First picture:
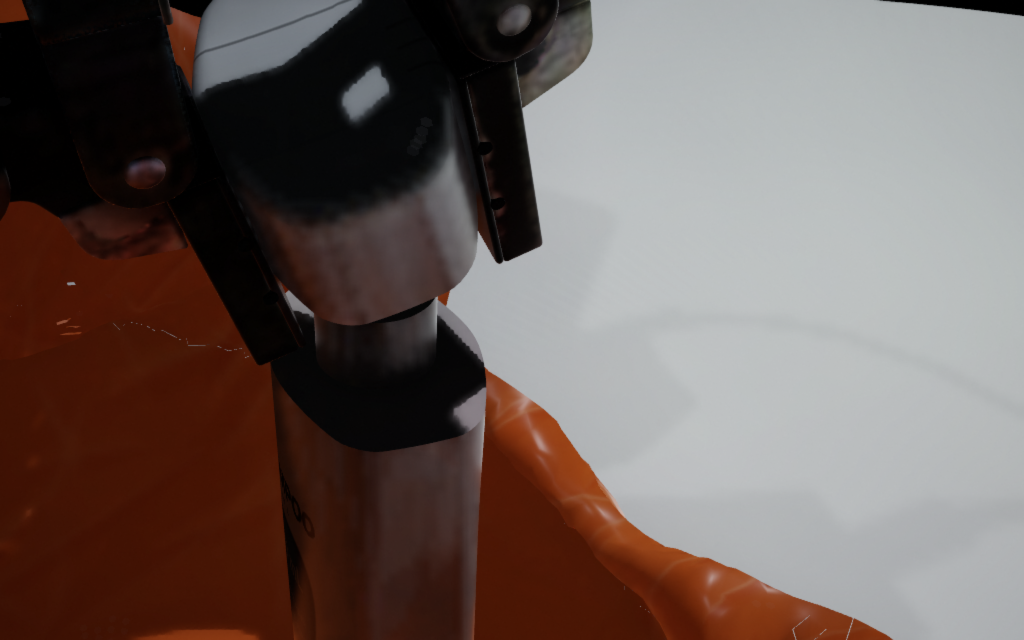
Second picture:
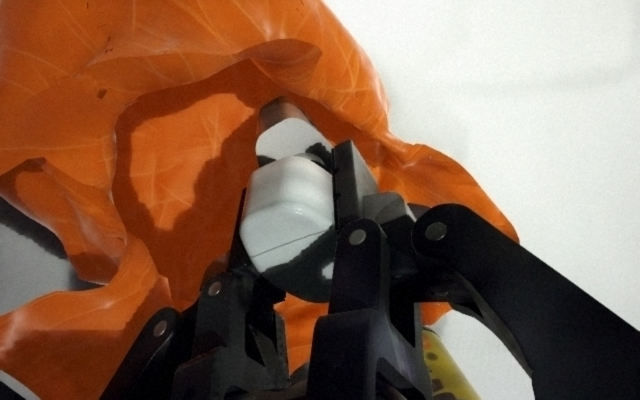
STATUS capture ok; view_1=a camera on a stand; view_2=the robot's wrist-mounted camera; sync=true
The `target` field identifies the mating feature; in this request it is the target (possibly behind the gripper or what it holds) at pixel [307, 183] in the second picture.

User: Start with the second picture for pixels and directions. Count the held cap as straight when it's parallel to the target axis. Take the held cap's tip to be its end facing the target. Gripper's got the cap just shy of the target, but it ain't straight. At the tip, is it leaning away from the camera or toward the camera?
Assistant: Toward
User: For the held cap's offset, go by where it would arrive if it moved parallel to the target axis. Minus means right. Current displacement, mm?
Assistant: 2.7 mm
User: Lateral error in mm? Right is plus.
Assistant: -2.7 mm
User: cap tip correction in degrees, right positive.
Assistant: -13
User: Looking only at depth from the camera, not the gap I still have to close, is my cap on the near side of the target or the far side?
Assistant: It's on the far side.
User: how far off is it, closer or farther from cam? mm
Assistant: farther, 3.1 mm
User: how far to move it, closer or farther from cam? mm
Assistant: closer, 3.1 mm
